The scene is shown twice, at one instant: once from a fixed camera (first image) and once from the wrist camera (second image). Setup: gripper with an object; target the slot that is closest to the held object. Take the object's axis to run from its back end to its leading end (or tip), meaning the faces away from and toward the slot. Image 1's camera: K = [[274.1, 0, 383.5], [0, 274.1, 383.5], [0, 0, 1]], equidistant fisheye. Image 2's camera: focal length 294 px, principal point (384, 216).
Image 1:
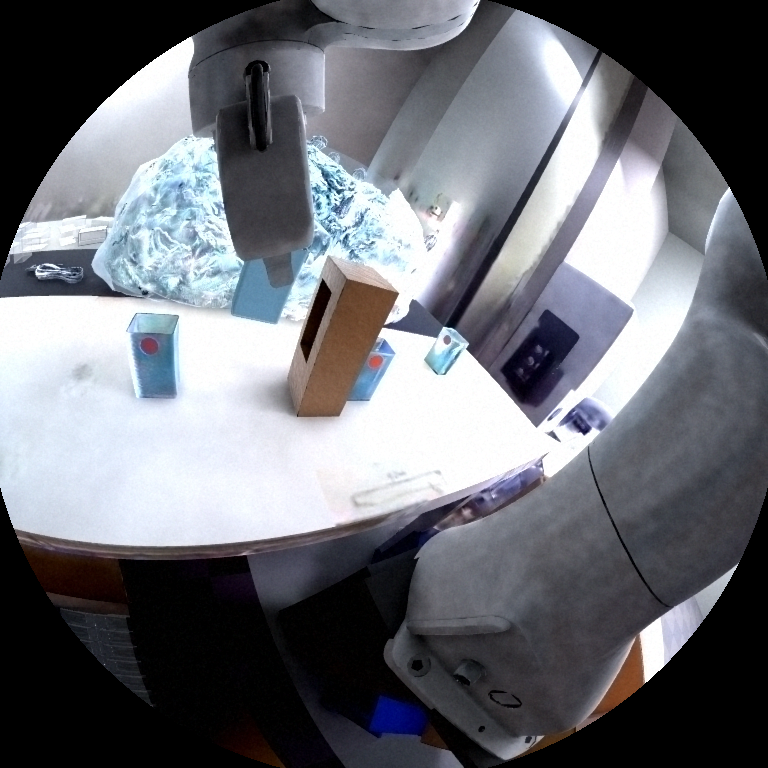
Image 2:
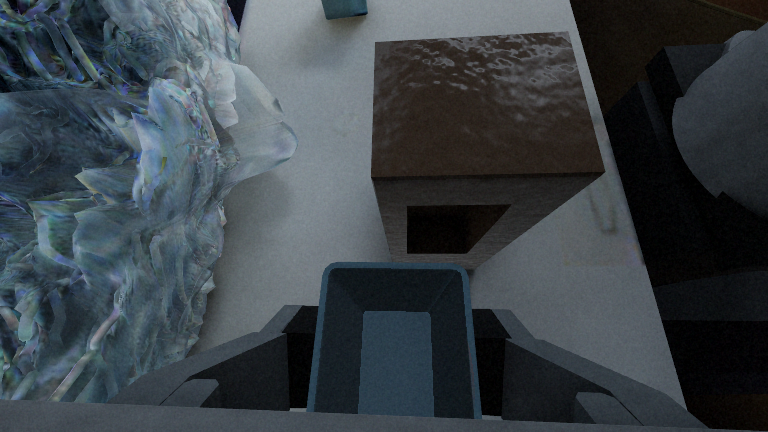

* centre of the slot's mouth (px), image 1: (313, 321)
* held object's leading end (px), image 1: (289, 283)
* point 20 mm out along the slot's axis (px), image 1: (291, 318)
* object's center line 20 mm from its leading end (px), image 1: (267, 276)
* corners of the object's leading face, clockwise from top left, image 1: (304, 241), (309, 252), (277, 325), (274, 308)
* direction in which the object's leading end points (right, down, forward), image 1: [0.77, 0.12, 0.62]
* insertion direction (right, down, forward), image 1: [0.82, 0.04, 0.58]
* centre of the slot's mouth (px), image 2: (445, 235)
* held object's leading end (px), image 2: (396, 293)
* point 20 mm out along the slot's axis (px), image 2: (447, 285)
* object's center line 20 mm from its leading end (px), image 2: (395, 364)
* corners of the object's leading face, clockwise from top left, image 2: (325, 261), (465, 263), (431, 309), (362, 307)
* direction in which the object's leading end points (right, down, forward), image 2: [0.03, -0.90, 0.43]
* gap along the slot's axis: 25 mm
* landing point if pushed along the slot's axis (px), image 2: (396, 218)
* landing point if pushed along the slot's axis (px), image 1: (317, 288)
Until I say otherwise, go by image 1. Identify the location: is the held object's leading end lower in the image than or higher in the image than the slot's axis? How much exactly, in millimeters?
higher, 29 mm
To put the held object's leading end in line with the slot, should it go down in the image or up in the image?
down
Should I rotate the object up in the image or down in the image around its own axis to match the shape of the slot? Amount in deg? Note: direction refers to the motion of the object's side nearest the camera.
up, 1.4°
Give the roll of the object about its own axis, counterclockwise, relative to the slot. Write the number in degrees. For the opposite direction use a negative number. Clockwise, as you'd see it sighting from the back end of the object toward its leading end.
-1.4
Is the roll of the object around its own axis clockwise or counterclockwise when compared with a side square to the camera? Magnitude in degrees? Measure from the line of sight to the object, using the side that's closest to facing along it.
clockwise, 20.8°
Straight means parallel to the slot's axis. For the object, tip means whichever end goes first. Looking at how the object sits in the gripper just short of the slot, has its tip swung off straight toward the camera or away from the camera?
Its tip has swung 2.0° away from the camera.
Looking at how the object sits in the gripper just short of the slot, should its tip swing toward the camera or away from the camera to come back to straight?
Its tip should swing 2.0° toward the camera.
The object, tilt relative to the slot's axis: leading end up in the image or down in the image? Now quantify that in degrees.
down, 5.5°
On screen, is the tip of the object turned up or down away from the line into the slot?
down
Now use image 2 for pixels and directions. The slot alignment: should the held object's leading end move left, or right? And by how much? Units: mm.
right, 18 mm
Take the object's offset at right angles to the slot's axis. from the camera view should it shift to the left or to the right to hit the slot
to the right
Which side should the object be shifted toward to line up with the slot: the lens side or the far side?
the far side
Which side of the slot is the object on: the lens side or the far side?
the lens side
